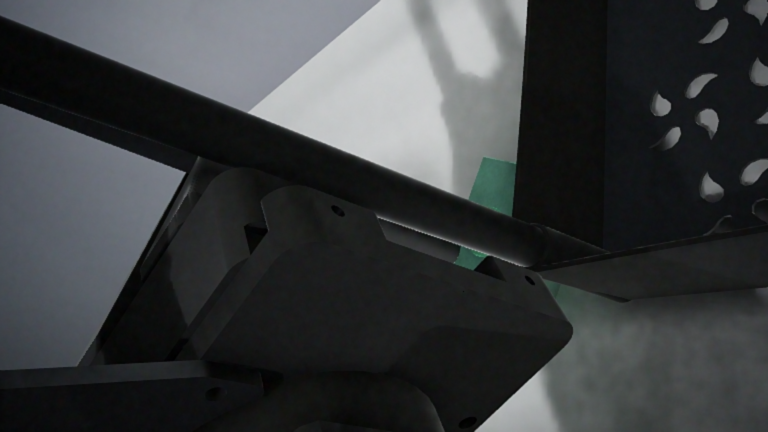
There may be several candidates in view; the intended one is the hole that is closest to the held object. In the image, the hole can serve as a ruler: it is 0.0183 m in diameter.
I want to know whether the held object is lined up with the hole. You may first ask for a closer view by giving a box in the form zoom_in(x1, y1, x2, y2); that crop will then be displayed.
zoom_in(300, 190, 510, 400)
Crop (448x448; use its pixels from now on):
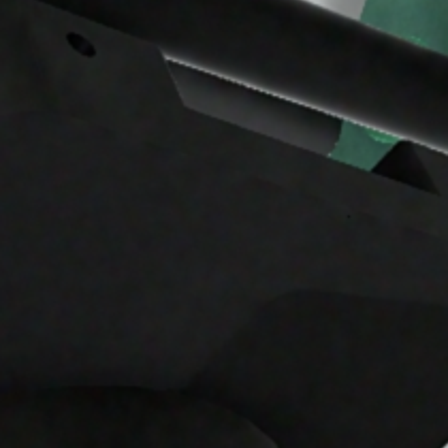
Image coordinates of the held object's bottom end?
(318, 130)
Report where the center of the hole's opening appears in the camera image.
(396, 89)
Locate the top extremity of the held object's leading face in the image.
(332, 94)
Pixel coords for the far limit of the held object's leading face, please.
(295, 122)
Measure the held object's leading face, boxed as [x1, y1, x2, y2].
[291, 93, 345, 167]
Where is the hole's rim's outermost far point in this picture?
(361, 77)
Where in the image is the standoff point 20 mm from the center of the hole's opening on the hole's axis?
(310, 57)
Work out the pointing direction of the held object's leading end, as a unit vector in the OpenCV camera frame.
[0.78, 0.31, 0.55]
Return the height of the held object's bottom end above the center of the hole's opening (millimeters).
13
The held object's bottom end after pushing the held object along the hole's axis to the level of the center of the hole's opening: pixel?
(375, 149)
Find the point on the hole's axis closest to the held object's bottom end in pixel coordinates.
(339, 68)
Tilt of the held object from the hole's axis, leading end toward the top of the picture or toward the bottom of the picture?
down
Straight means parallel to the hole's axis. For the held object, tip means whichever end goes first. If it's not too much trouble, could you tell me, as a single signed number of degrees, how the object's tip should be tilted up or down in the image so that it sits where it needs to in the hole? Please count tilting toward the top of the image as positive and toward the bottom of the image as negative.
+2°
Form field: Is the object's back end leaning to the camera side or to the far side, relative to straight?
The back end leans 2° to the far side.
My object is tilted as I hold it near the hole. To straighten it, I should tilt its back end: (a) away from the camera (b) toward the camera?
b
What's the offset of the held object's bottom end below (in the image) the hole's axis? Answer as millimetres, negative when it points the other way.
11
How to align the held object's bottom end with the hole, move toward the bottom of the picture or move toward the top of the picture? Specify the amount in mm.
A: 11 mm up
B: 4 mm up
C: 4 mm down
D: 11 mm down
A
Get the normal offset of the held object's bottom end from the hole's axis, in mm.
11
